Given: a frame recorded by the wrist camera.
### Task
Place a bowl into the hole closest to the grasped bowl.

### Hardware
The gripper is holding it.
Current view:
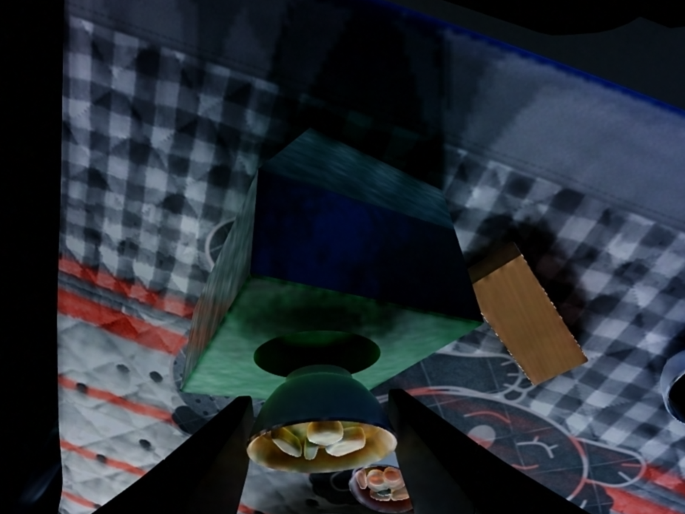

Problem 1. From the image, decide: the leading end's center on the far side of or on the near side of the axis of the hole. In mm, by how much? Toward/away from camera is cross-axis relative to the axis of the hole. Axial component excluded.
0.5 mm to the far side
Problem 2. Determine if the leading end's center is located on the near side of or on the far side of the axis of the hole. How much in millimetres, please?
0.5 mm to the far side
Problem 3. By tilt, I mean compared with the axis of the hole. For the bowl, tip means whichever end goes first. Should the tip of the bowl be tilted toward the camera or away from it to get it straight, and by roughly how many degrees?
Toward the camera, 8°
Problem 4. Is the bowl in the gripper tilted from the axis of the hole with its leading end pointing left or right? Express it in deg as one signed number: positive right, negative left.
-1
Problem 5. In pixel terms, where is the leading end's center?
x=318, y=381
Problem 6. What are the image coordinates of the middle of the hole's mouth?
x=317, y=358
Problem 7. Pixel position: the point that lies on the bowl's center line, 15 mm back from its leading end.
x=321, y=430
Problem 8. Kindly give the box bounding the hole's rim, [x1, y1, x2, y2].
[253, 330, 380, 379]
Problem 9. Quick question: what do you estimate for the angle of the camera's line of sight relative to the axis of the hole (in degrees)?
69
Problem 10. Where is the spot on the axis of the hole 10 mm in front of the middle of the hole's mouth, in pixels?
x=318, y=389
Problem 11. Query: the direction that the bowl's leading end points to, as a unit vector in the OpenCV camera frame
[-0.05, -0.71, 0.70]
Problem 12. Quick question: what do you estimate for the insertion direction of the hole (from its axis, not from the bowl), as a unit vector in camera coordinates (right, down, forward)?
[-0.04, -0.80, 0.60]
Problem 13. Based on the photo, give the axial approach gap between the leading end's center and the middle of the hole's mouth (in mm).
7.3
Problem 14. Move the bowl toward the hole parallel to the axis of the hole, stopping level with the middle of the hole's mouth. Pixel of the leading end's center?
x=318, y=358
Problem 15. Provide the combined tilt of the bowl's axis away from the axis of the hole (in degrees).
8
